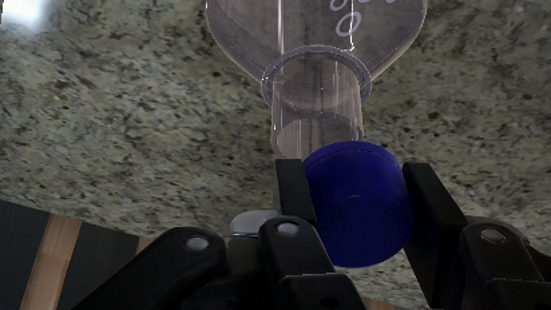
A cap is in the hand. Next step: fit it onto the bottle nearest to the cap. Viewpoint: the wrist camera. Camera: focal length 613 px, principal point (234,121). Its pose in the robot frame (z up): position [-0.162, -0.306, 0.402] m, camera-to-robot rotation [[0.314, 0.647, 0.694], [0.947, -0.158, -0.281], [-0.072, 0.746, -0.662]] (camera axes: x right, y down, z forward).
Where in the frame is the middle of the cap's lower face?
(347,182)
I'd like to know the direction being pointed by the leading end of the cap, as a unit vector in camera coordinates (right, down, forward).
[0.02, -0.59, 0.81]
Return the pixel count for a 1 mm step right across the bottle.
3.7
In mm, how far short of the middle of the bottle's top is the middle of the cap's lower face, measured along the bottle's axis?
6.4 mm
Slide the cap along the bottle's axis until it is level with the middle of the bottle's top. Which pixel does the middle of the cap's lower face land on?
(346,164)
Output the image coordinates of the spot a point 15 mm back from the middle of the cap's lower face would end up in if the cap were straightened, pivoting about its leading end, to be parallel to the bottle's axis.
(350,229)
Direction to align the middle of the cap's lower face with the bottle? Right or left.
Left
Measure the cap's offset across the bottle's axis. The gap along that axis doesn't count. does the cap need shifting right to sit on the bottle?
no
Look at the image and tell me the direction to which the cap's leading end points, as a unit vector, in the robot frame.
[0.19, -0.12, -0.97]
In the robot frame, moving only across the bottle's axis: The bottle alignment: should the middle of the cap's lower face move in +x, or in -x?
-x
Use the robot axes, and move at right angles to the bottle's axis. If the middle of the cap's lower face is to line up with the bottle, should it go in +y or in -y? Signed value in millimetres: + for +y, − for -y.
-5.9
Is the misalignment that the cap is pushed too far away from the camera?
Yes
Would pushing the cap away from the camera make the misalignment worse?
Yes
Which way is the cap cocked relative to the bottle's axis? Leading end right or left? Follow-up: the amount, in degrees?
Left, 4.6°
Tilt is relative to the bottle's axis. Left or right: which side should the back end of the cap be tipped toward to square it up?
Left
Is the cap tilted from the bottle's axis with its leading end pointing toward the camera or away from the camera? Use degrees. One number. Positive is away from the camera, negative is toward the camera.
12.1
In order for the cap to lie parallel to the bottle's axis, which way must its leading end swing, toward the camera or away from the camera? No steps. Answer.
Toward
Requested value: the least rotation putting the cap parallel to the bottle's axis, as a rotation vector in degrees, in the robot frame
[7, 11, 0]
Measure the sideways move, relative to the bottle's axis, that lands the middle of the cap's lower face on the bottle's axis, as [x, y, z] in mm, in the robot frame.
[-11.4, -5.9, 0.0]
